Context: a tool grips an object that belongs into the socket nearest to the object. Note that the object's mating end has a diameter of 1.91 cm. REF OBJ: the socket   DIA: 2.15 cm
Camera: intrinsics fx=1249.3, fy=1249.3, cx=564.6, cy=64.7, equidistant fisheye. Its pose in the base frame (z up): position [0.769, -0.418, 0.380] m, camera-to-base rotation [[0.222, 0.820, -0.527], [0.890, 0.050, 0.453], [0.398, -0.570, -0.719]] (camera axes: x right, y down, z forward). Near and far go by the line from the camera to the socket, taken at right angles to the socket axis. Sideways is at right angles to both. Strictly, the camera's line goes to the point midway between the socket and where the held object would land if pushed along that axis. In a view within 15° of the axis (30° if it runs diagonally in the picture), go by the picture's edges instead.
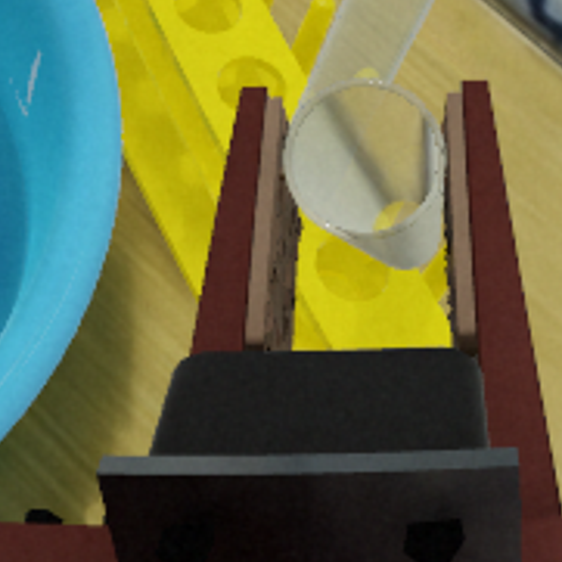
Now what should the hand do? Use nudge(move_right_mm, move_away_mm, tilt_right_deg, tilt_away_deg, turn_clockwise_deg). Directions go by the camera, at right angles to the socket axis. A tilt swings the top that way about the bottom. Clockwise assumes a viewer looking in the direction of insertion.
nudge(-7.8, -11.9, 3, 32, 0)
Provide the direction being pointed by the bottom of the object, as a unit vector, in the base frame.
[-0.39, 0.36, -0.85]
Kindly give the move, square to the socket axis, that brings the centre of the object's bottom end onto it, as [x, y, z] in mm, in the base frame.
[4.9, -13.4, 0.0]
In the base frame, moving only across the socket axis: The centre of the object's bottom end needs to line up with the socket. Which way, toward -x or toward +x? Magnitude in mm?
+x, 4.9 mm
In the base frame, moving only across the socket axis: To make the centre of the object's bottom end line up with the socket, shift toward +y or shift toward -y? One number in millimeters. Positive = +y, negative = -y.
-13.4
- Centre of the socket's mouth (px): (352, 266)
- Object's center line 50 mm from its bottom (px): (399, 226)
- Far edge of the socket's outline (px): (370, 239)
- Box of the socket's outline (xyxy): [314, 232, 390, 301]
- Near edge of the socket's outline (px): (334, 295)
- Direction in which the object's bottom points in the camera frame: [-0.10, 0.18, 0.98]
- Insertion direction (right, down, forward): [-0.40, 0.57, 0.72]
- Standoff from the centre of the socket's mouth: 9.6 mm
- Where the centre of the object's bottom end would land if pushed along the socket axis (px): (395, 251)
